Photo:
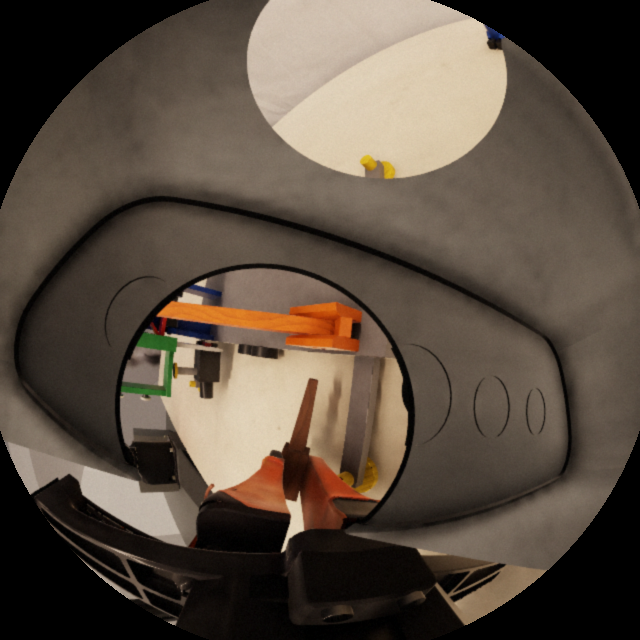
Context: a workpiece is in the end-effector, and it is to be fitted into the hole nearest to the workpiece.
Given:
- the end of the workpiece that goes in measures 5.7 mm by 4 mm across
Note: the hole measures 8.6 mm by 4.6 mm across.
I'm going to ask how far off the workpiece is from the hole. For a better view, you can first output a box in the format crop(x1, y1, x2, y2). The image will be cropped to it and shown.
crop(230, 330, 370, 470)
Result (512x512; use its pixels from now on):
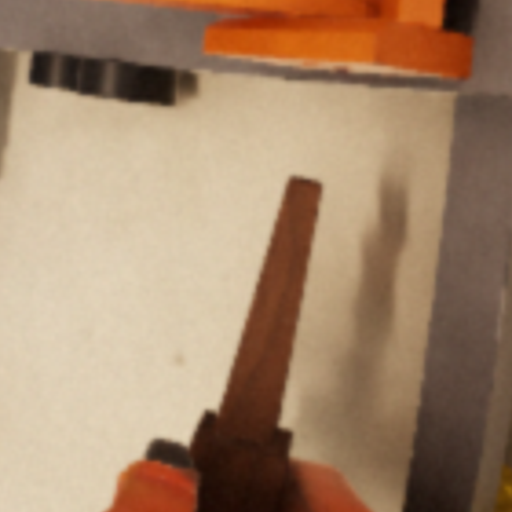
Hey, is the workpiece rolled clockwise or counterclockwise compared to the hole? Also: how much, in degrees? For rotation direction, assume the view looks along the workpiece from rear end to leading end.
Can't tell exactly from this view: somewhere between 5.0° clockwise and 38.0° counterclockwise. A closer look or another angle would help.
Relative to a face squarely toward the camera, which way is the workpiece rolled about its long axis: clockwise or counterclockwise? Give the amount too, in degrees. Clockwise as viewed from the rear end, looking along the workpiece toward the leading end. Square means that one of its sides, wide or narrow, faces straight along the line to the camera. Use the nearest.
Can't tell exactly from this view: probably between 25.0° clockwise and 18.0° counterclockwise. A closer look or another angle would help.
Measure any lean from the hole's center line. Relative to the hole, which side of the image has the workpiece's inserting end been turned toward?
Right
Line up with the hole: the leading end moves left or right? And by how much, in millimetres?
0.0 mm
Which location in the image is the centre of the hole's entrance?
[316, 64]
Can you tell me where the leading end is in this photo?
[306, 179]
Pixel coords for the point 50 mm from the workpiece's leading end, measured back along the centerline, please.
[231, 489]
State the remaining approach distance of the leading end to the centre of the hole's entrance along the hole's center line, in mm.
16.3 mm
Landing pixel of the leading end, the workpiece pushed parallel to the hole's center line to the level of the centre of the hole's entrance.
[316, 64]
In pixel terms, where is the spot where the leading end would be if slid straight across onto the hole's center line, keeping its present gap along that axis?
[306, 181]
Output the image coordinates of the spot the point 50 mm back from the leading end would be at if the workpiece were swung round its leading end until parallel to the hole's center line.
[277, 500]
